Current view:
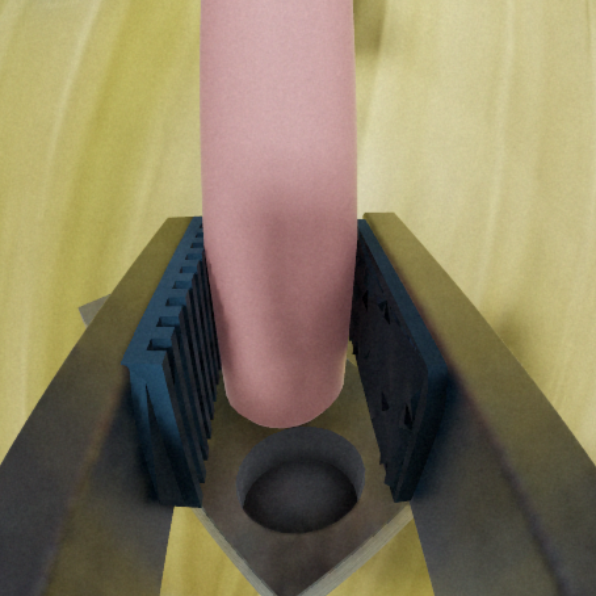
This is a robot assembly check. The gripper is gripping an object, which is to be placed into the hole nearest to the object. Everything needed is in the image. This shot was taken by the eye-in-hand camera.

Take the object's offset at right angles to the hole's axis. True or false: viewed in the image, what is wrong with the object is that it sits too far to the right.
False
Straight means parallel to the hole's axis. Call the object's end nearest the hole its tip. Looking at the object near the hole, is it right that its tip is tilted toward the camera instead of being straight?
Yes
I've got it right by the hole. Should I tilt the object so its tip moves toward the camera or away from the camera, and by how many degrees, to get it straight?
Tip away from the camera, 3°
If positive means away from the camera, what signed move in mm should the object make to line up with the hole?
-14.8 mm
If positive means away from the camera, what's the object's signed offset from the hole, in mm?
+14.8 mm
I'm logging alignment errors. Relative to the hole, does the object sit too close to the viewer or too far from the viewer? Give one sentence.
It sits too far from the viewer.
